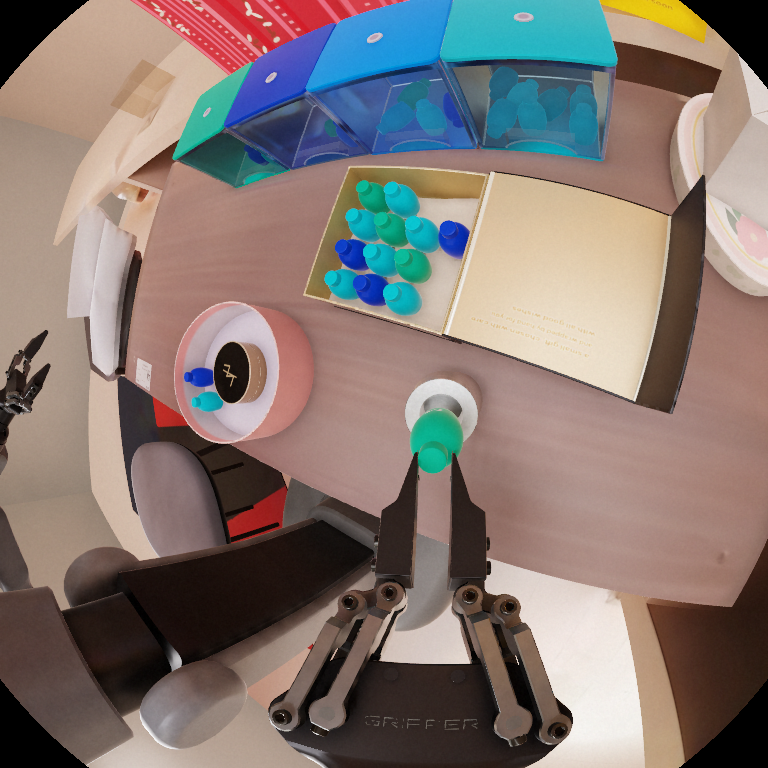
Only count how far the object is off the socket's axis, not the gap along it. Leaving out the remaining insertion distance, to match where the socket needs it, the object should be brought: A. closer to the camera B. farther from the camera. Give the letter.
B
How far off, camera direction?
5 mm too close to the camera.
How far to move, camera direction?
5 mm away from the camera.
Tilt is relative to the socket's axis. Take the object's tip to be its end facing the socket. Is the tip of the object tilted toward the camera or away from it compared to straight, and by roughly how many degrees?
Toward the camera, 2°
